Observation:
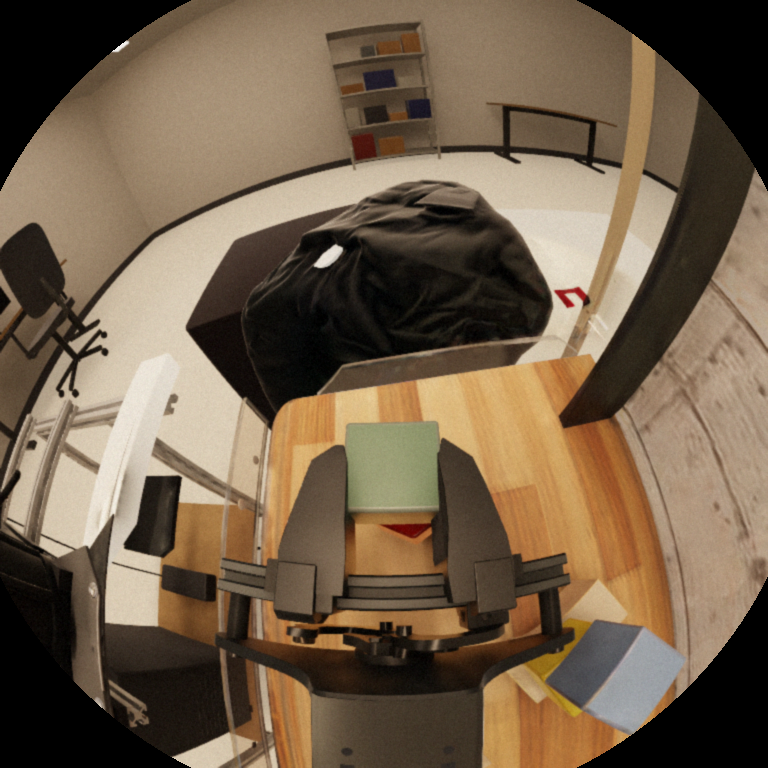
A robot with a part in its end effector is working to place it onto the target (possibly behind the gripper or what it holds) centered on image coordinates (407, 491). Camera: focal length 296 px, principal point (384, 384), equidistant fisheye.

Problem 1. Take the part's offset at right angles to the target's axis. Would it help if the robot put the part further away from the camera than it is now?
Yes
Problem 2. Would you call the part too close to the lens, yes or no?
Yes
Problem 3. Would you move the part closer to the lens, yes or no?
No
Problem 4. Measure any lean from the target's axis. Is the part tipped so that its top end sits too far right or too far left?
right
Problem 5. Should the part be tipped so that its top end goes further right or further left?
left
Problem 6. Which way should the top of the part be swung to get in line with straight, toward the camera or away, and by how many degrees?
Away from the camera, 4°
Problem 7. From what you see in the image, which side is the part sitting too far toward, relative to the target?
The left
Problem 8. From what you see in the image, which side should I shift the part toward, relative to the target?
The right
